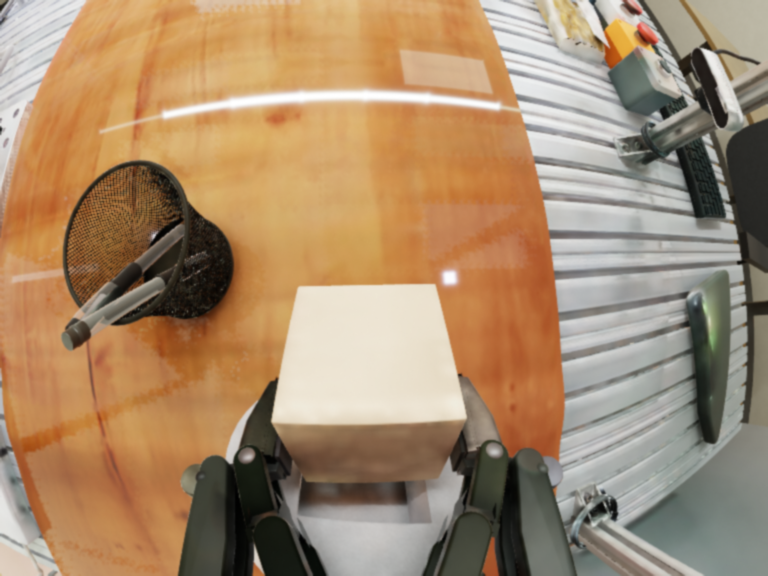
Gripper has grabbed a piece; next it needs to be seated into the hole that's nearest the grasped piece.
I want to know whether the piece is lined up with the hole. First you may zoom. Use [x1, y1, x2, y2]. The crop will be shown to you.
[220, 276, 520, 576]
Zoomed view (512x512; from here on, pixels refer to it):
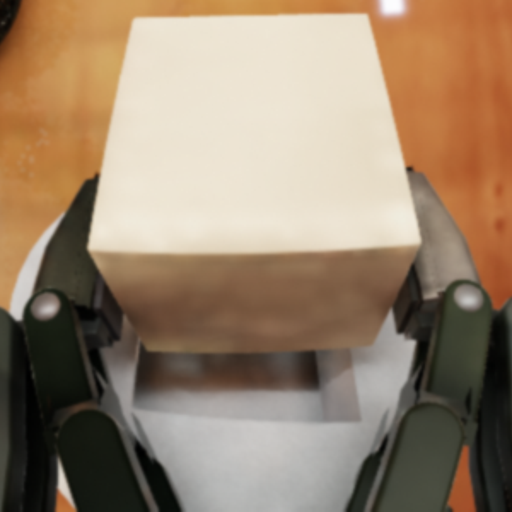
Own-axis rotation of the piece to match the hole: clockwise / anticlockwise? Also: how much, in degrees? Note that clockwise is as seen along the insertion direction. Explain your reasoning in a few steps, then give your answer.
Across its leading end, its midline runs from (154, 247) to (359, 242)
Matched to the hole, that would run from (154, 245) to (359, 244)
So it's rolled about 1° anticlockwise
Answer: Clockwise, 1 deg
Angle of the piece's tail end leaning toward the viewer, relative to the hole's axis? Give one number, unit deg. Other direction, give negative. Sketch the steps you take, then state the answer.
Leading end at (256, 247)
50 mm back along its center line: (252, 139)
If it were straight, that would be at (299, 108)
The difference has a component of 35.0 px toward the viewer
At about 2.64 px/mm, that's 35.0 / 2.64 = 13.3 mm
Its tail end leans asin(13.3 / 50) = 15° that way, so its leading end points away from the viewer
Answer: 15
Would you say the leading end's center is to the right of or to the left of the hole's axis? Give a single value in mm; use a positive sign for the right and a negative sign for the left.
-3.8
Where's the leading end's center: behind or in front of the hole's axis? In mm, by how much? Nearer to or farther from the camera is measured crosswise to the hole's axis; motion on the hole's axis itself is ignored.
Behind, 12.3 mm
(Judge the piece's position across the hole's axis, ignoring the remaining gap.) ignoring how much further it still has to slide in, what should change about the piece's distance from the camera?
make it closer
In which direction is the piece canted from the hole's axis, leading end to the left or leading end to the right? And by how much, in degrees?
Right, 8 deg
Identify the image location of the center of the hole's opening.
(246, 319)
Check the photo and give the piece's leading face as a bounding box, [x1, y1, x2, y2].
[146, 155, 373, 352]
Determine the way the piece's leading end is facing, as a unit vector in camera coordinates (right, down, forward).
[-0.01, 0.77, 0.64]
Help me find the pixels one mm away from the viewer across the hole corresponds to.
2.7
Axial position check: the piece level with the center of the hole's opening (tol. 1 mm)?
No
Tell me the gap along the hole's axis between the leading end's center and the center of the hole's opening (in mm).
18.5 mm
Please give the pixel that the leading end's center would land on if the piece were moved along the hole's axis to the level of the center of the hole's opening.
(245, 284)
